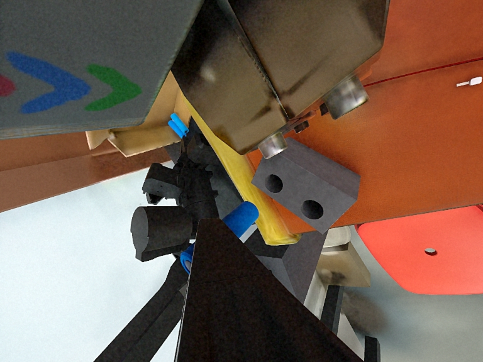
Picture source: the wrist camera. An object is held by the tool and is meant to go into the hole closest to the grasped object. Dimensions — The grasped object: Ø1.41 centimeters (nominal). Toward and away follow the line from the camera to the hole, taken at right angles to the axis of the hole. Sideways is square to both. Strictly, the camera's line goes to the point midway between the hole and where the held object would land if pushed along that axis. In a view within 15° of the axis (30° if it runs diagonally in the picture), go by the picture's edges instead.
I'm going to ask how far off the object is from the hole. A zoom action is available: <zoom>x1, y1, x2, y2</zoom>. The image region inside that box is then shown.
<zoom>190, 160, 290, 260</zoom>
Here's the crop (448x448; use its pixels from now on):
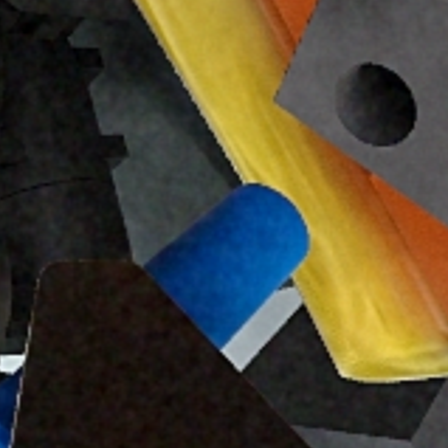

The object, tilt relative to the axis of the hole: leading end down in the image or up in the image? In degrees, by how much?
1.1° up

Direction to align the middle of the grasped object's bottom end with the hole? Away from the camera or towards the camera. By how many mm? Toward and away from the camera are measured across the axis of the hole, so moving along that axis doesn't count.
8 mm towards

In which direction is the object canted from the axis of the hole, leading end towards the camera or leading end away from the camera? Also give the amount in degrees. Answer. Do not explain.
0.0°
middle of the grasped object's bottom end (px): [269, 224]
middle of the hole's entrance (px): [373, 105]
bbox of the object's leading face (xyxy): [229, 180, 312, 266]
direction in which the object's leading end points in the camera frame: [0.56, -0.37, 0.74]

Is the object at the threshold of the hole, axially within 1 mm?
no
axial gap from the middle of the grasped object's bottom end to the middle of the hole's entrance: 29 mm
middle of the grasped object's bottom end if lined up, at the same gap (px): [284, 180]
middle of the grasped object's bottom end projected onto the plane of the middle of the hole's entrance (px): [357, 145]
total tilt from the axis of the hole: 1.1°
